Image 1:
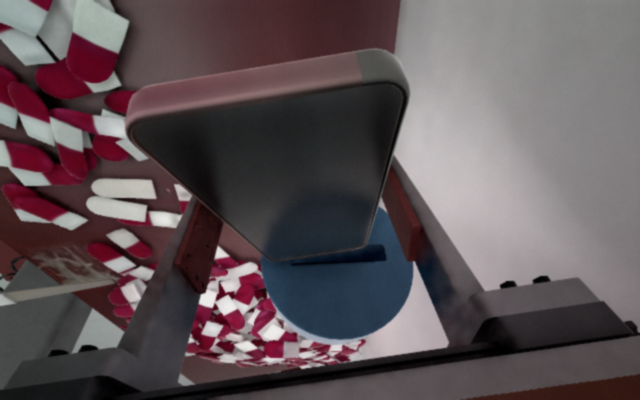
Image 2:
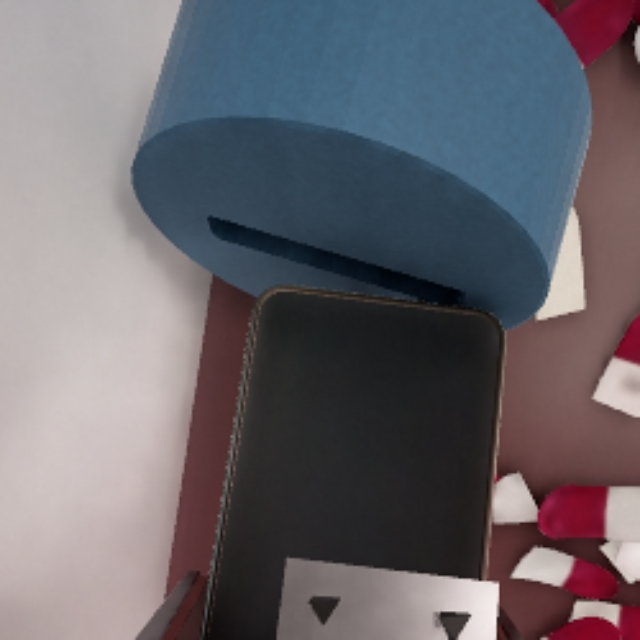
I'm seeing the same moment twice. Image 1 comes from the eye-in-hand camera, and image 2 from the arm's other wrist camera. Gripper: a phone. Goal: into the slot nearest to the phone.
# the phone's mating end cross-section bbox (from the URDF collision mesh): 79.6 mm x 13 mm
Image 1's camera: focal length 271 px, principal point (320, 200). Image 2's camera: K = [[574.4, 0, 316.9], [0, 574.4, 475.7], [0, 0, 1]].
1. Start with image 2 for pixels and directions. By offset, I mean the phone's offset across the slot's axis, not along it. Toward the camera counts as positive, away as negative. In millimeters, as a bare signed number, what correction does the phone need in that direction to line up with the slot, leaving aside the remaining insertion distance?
3.8
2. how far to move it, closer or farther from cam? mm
closer, 3.8 mm
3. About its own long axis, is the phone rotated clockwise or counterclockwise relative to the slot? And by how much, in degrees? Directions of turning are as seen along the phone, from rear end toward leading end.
Counterclockwise, 4°
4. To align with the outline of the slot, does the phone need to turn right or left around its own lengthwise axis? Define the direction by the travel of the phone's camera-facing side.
Right
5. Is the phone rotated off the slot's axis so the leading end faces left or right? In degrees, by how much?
Left, 8°
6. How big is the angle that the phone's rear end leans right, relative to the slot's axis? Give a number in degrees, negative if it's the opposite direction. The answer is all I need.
8
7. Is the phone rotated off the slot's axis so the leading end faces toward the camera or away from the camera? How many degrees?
Away, 7°
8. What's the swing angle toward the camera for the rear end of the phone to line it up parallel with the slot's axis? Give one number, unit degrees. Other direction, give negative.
-7
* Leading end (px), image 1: (317, 248)
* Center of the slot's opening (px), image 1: (337, 254)
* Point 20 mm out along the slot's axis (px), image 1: (340, 245)
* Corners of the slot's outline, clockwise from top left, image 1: (288, 248), (383, 244), (387, 260), (288, 265)
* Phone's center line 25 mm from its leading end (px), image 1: (314, 239)
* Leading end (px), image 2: (381, 302)
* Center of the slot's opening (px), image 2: (336, 264)
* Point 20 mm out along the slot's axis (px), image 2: (319, 324)
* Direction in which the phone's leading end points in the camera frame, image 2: [0.13, -0.98, 0.16]
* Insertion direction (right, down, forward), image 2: [0.27, -0.96, 0.04]
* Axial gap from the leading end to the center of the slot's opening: 6.5 mm
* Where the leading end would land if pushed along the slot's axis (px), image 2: (386, 283)
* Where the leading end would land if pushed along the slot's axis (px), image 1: (317, 251)
